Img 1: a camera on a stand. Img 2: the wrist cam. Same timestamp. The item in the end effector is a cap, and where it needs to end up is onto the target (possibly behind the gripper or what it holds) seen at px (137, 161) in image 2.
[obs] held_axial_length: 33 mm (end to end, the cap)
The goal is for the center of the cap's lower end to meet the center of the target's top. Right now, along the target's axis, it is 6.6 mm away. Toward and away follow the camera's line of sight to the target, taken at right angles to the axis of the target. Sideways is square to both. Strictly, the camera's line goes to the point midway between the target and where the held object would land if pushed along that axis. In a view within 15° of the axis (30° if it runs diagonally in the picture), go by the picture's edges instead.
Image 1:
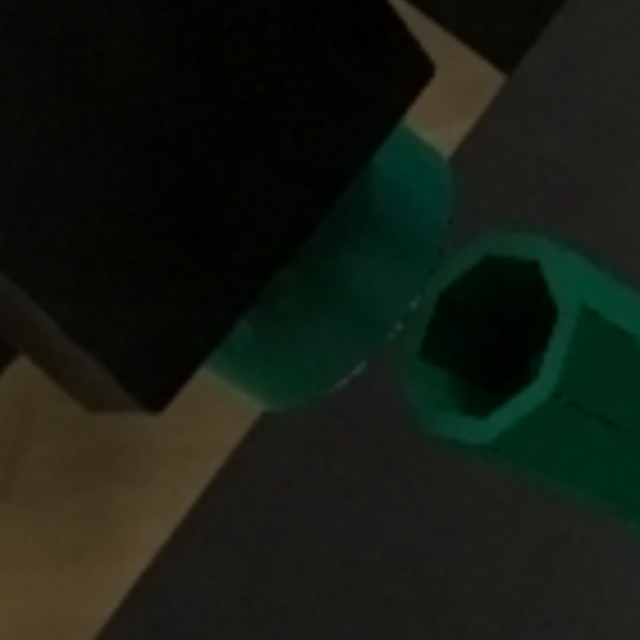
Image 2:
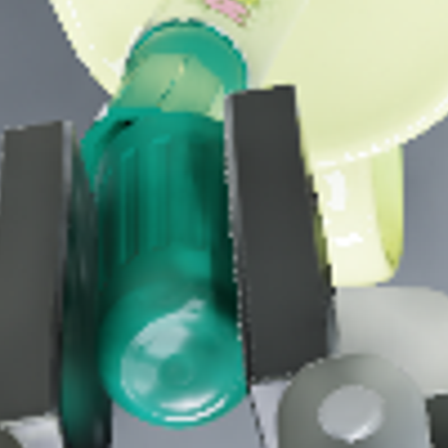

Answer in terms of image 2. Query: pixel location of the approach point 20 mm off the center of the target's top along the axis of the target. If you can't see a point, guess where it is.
(98, 226)
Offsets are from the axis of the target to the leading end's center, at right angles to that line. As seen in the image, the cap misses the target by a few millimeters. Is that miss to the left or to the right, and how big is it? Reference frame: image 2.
To the right, 5.0 mm
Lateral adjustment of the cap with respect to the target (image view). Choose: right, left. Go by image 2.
Left
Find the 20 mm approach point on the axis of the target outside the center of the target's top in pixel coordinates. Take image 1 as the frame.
(212, 189)
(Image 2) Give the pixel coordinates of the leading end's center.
(179, 184)
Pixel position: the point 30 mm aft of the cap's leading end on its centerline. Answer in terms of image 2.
(179, 348)
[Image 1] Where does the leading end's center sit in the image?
(340, 276)
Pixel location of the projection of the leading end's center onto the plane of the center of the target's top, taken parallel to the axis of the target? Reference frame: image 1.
(419, 317)
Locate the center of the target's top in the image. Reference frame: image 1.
(486, 335)
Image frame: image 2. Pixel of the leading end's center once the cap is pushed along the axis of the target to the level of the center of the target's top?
(189, 164)
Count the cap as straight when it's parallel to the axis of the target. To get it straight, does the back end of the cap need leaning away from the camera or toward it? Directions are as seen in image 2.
Toward the camera
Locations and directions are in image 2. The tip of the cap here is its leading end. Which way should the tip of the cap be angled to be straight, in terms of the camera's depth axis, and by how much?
Away from the camera, 4°
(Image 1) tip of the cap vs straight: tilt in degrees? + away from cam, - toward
-11°
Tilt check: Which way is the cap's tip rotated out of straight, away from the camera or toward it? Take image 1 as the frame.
The tip is rotated 11° toward the camera.
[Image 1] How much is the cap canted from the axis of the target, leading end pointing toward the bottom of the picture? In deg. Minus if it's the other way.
7
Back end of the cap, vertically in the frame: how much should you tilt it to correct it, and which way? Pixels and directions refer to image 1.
7°, down
